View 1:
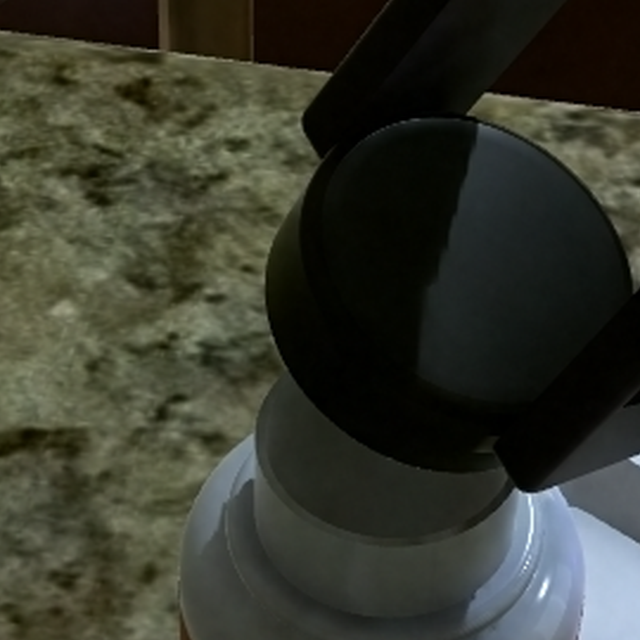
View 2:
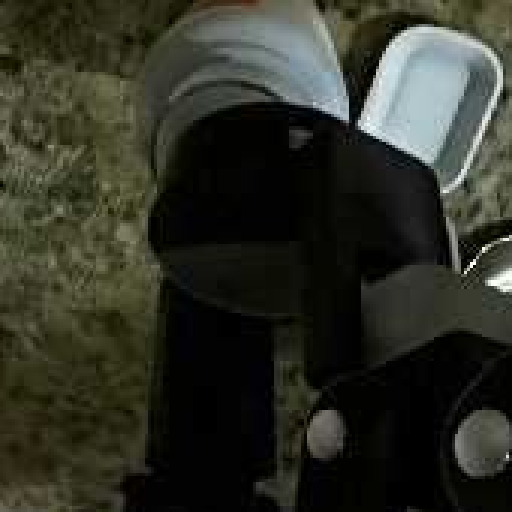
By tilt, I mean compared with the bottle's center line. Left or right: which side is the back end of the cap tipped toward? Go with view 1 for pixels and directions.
Right

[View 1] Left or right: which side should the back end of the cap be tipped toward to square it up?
Left

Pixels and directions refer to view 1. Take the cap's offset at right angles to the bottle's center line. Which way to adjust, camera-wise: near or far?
Near.

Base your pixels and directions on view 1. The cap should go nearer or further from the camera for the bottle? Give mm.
Nearer, 8.2 mm.

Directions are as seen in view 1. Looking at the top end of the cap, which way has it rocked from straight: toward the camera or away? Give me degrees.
Toward the camera, 9°

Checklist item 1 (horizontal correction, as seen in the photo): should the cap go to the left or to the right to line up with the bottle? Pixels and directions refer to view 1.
Left

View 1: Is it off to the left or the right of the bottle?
right
